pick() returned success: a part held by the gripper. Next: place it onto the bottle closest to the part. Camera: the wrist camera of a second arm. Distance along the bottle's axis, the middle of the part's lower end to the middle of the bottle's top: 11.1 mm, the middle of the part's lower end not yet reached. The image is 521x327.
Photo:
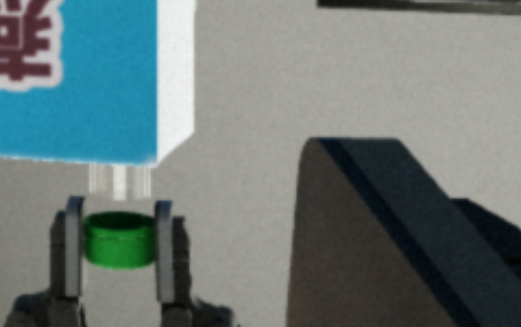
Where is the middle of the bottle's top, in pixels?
[119, 194]
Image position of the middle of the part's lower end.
[119, 220]
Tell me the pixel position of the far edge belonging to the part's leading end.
[119, 211]
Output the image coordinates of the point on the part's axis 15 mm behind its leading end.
[120, 256]
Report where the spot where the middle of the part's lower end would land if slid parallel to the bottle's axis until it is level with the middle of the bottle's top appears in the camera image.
[119, 194]
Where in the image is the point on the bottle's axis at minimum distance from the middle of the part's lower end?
[119, 221]
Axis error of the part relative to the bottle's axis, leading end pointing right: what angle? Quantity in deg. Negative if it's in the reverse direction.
-1
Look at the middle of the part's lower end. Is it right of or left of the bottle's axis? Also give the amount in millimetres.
Right, 0.1 mm
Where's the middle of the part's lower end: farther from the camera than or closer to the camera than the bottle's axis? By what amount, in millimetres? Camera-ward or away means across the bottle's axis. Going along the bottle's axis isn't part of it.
Unclear from this view: somewhere between 11.0 mm closer and 10.0 mm farther. I'd look again from closer, or from another side.
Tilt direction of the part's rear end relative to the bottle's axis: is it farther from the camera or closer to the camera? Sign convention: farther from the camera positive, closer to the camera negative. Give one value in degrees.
4
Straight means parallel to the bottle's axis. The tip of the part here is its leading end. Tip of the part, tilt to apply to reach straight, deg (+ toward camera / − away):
-4°
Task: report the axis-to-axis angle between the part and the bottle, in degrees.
4°
